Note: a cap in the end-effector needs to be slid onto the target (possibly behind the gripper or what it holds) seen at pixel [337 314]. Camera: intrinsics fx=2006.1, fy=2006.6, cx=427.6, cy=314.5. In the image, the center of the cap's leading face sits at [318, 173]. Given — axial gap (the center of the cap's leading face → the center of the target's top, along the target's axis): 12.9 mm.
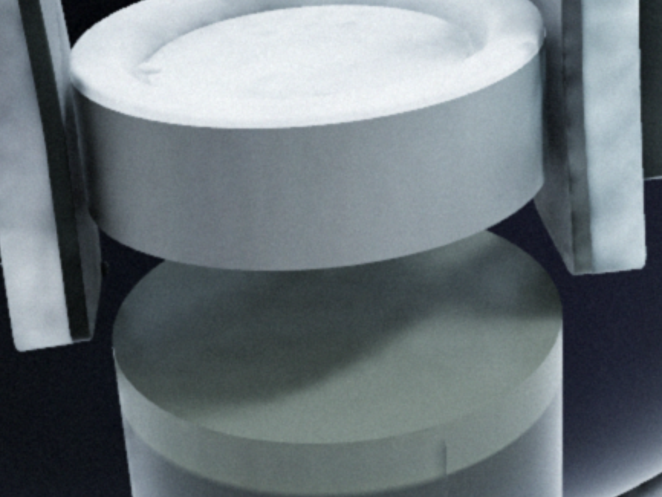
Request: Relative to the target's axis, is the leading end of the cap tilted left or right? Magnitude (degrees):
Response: Right, 1°
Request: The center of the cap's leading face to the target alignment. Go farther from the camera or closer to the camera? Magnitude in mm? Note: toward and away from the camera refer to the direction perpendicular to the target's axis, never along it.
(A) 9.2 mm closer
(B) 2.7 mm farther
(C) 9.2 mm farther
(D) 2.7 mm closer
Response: D
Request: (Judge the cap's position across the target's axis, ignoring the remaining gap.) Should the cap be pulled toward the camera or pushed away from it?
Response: pulled
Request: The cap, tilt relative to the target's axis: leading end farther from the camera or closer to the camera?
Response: Closer
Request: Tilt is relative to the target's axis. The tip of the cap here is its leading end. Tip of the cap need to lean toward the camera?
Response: No
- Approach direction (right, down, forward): [0.04, 0.85, 0.52]
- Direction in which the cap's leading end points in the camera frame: [0.06, 0.90, 0.44]
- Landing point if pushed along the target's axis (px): [328, 299]
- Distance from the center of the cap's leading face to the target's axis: 2.8 mm
